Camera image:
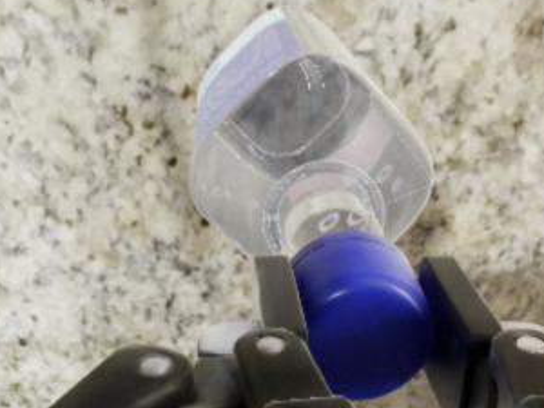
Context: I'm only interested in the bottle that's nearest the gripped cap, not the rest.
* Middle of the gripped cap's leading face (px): (345, 292)
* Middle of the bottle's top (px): (334, 251)
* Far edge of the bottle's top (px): (347, 295)
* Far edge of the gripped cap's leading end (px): (362, 346)
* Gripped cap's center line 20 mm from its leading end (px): (360, 341)
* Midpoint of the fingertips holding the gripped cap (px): (348, 294)
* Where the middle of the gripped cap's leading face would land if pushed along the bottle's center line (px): (334, 257)
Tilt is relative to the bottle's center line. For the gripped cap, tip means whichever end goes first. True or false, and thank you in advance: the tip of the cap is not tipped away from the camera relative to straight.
True
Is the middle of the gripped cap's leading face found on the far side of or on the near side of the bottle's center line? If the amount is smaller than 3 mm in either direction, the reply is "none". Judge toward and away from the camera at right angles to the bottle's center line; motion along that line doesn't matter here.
none
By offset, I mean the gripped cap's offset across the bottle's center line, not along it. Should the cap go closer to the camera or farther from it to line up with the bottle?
Closer
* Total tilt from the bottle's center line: 3°
